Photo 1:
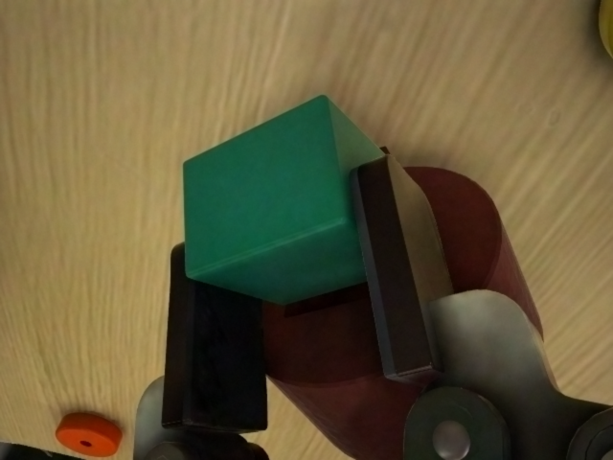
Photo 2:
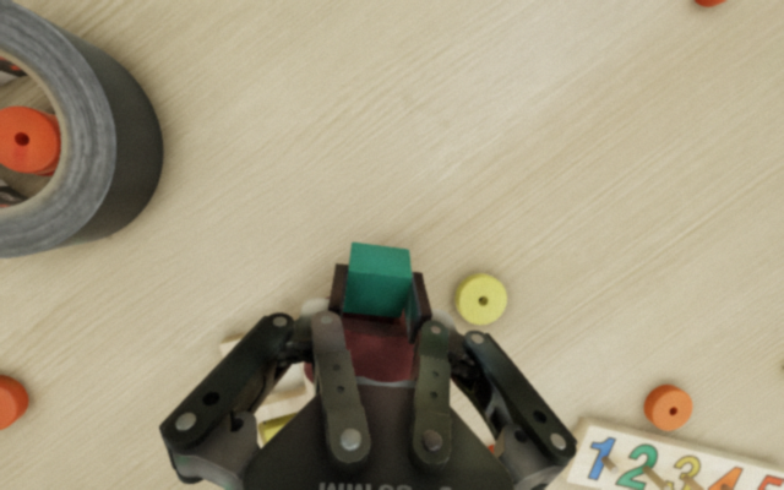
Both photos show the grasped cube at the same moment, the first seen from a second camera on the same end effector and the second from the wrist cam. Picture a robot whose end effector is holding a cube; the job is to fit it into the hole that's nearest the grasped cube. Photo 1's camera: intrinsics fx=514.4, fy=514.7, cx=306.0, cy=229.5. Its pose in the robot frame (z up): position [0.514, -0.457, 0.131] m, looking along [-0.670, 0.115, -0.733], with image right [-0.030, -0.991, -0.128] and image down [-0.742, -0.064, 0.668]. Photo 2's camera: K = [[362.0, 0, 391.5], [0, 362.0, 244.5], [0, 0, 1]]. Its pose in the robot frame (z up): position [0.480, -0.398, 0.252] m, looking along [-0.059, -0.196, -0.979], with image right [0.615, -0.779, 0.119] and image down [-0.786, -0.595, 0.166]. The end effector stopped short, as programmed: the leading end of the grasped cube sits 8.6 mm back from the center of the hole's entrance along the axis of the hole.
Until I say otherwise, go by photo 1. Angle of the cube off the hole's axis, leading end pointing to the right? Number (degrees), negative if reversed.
14.2
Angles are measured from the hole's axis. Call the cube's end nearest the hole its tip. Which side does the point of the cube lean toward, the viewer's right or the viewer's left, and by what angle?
The viewer's right, 14.2°
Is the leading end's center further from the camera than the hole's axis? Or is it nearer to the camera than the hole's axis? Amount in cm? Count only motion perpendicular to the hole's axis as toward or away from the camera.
0.06 cm nearer
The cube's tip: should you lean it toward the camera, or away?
toward
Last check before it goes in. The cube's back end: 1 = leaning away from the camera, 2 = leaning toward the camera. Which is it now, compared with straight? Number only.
2
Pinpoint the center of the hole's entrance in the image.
(355, 258)
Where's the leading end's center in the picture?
(338, 236)
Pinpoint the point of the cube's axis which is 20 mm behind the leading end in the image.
(289, 208)
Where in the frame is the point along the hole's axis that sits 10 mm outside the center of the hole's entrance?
(336, 229)
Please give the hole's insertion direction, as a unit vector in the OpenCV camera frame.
[0.48, 0.69, 0.54]
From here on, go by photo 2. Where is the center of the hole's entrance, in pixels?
(369, 313)
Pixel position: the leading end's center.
(372, 299)
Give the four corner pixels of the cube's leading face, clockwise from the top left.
(345, 282), (399, 288), (400, 319), (342, 312)
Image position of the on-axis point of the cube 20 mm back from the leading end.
(377, 275)
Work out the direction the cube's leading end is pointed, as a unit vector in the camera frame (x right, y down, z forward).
[-0.18, 0.79, 0.59]
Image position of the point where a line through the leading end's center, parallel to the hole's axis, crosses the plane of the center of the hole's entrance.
(369, 313)
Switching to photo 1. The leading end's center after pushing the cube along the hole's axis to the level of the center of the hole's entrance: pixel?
(354, 261)
